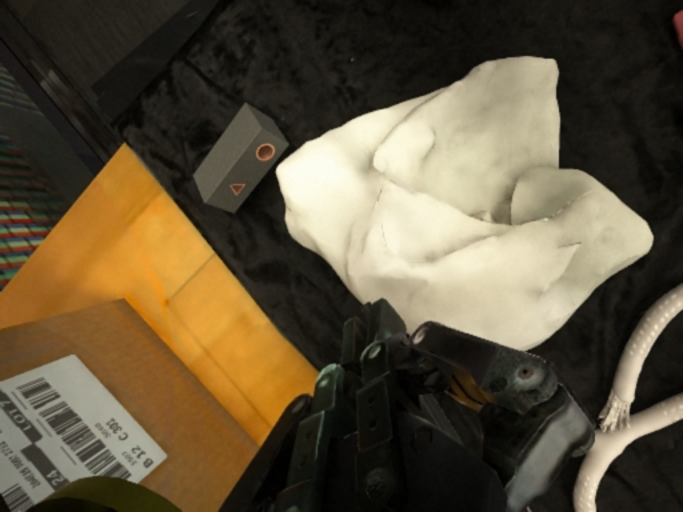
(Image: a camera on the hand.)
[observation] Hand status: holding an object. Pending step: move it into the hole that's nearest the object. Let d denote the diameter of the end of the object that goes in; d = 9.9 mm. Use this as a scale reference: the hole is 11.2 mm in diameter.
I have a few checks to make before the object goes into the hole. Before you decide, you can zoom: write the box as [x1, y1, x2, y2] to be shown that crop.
[190, 90, 450, 350]
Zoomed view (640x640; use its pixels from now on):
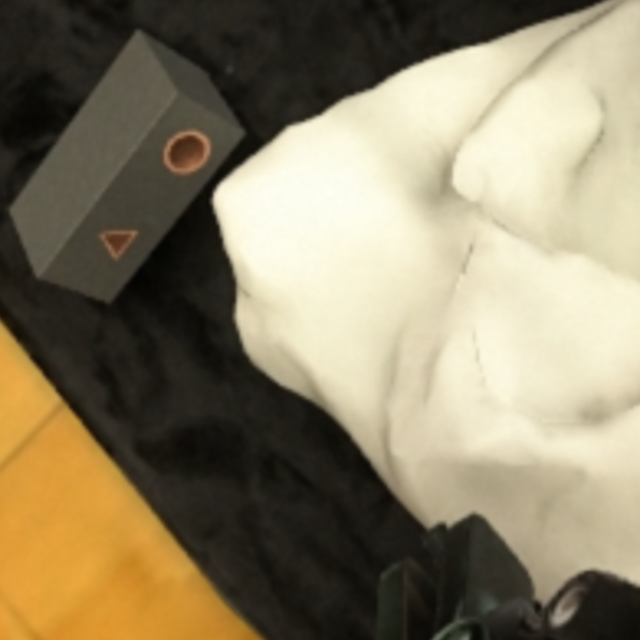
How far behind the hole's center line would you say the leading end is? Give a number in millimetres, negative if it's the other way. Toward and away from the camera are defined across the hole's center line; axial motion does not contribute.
1.7
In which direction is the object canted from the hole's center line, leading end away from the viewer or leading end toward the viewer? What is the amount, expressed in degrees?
Unclear from this view: probably between 35° toward and 1° toward. I'd look again from closer, or from another side.
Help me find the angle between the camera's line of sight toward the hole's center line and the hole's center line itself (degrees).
39°
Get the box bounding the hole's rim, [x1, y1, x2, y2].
[168, 135, 205, 169]
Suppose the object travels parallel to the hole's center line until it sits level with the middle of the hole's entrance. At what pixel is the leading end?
[198, 151]
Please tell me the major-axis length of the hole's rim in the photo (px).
39 px
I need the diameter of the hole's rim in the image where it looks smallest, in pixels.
32 px
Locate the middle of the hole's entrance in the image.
[187, 152]
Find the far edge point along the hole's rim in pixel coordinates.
[195, 165]
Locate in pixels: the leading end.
[431, 528]
